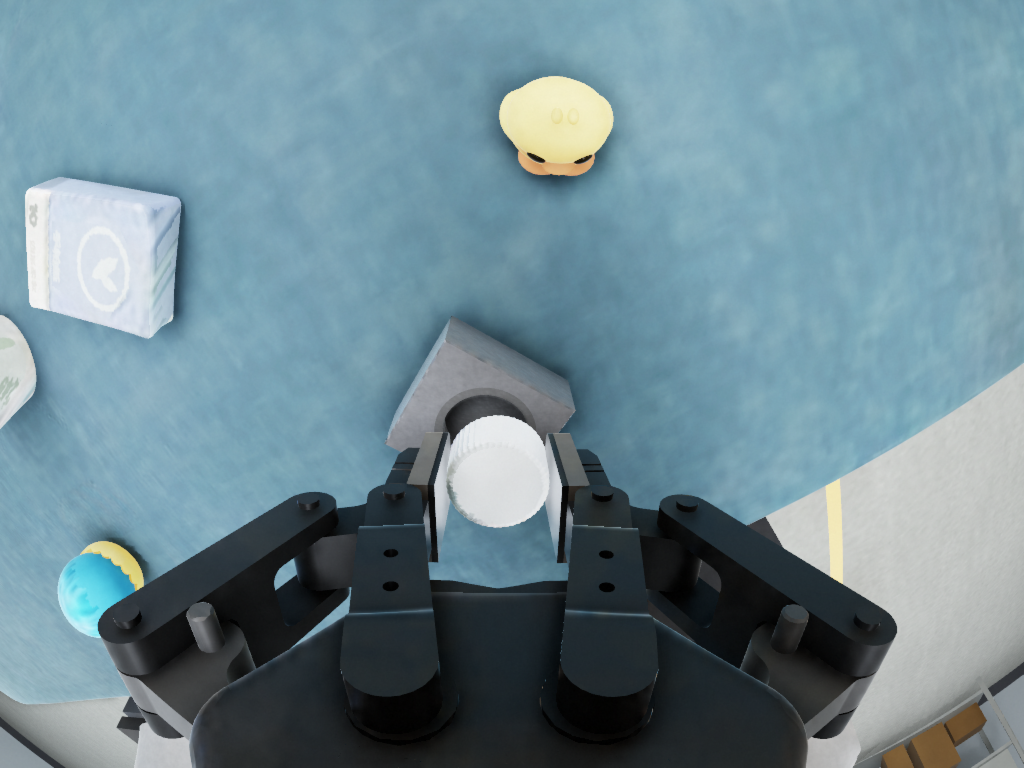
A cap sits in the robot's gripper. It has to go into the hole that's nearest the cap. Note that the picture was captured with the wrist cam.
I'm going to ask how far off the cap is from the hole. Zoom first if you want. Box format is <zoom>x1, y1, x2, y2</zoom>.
<zoom>380, 320, 580, 520</zoom>
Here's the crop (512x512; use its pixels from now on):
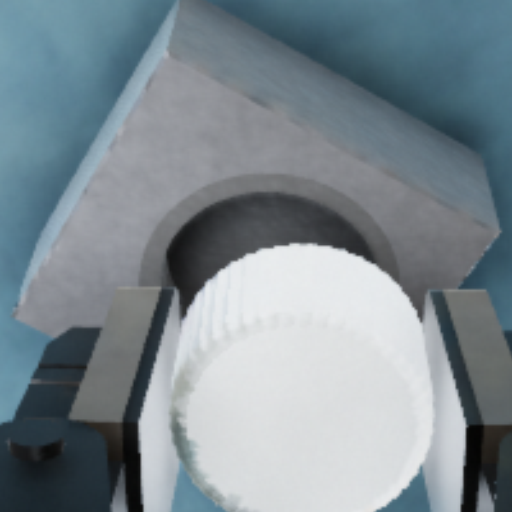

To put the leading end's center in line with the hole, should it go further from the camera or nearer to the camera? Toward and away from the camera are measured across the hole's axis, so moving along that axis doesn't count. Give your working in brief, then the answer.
Leading end at (301, 356), hole at (269, 290)
Gap along the axis ≈ 25.5 mm
Pushed straight in, it lands at (303, 250)
Its miss has a component of 40.8 px nearer to the camera
Scale that way ≈ 6.26 px/mm
Offset = 40.8 / 6.26 = 6.5 mm
Final answer: further

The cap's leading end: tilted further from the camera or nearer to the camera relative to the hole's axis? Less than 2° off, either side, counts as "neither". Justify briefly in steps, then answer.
If it were straight, the cap would be seen about 34° from end-on
It's seen about 28° from end-on
Its rear end leans 34 - 28 = 6° nearer to the camera, so its leading end points further from the camera
Final answer: further

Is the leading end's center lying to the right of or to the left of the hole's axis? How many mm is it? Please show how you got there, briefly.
Leading end at (301, 356), hole at (269, 290)
Gap along the axis ≈ 25.5 mm
Pushed straight in, it lands at (303, 250)
Its miss has a component of 32.6 px to the right
Scale that way ≈ 7.29 px/mm
Offset = 32.6 / 7.29 = 4.5 mm
Final answer: 4.5 mm right

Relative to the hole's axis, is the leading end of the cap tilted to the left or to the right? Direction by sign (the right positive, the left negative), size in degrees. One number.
0

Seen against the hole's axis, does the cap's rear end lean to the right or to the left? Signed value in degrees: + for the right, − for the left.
0
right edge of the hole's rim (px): (379, 294)
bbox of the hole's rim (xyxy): [158, 192, 379, 380]
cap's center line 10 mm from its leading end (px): (301, 397)
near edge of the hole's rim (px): (272, 191)
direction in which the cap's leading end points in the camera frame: [-0.02, -0.33, 0.94]
